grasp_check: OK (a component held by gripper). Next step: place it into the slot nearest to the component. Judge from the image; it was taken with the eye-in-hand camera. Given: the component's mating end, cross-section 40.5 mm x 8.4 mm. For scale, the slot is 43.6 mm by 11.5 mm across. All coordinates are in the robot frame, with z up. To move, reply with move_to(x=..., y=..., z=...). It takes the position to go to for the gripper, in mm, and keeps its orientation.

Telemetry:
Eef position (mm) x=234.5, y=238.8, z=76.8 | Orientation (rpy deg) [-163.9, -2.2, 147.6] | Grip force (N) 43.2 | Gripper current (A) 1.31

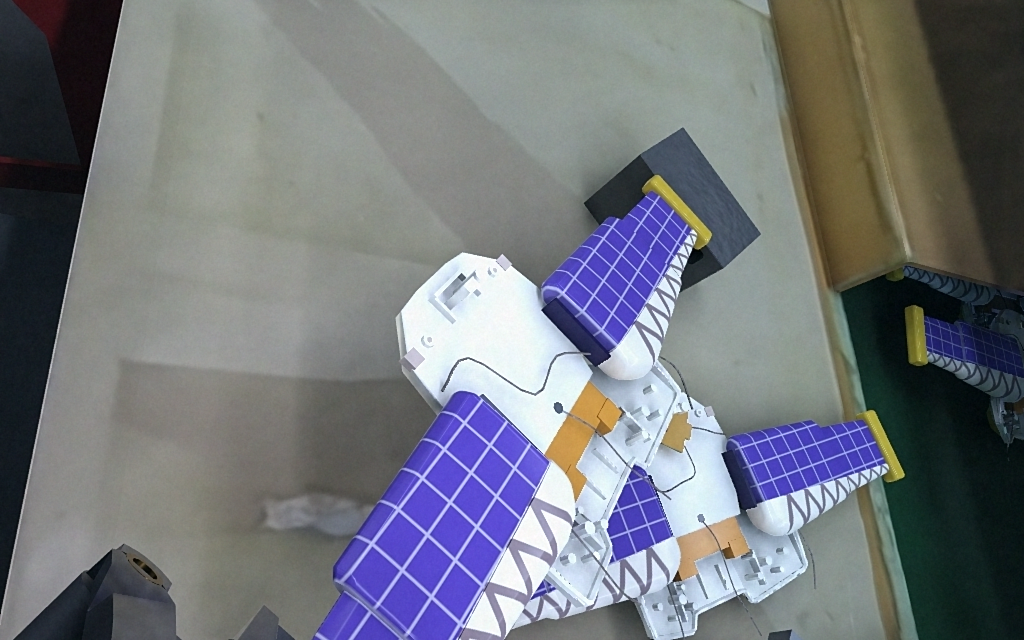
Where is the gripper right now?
x=234.5, y=238.8, z=76.8
